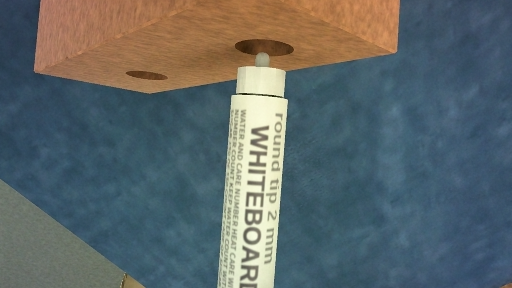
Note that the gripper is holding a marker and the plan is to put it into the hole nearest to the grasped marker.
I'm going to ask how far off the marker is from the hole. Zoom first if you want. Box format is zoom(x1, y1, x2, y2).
zoom(120, 0, 400, 280)
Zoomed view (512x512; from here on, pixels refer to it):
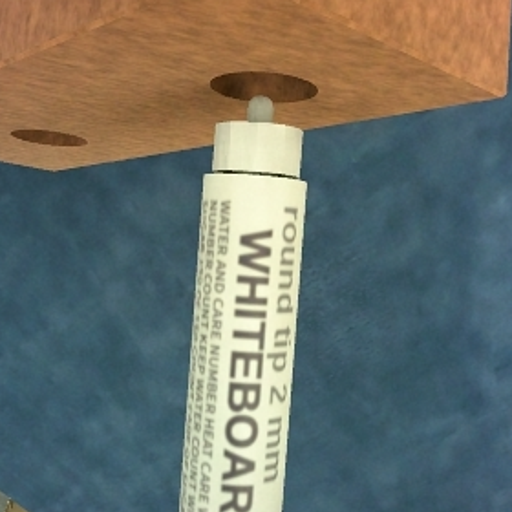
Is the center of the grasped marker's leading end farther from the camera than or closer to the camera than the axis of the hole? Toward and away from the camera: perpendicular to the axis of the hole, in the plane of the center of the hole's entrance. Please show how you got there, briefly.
Leading end at (261, 95), hole at (263, 88)
Gap along the axis ≈ 1.9 mm
Pushed straight in, it lands at (262, 83)
Its miss has a component of 5.3 px closer to the camera
Scale that way ≈ 1.83 px/mm
Offset = 5.3 / 1.83 = 2.9 mm
=> closer
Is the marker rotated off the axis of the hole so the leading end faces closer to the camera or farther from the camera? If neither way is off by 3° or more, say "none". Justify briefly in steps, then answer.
If it were straight, the marker would be seen about 75° from end-on
It's seen about 80° from end-on
Its rear end leans 80 - 75 = 5° farther from the camera, so its leading end points closer to the camera
=> closer
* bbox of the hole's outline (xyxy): [209, 71, 318, 103]
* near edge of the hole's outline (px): (265, 71)
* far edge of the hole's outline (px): (262, 102)
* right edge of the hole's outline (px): (318, 92)
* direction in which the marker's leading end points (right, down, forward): [0.07, -1.00, -0.04]
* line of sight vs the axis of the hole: 74°
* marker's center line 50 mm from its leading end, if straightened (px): (239, 420)
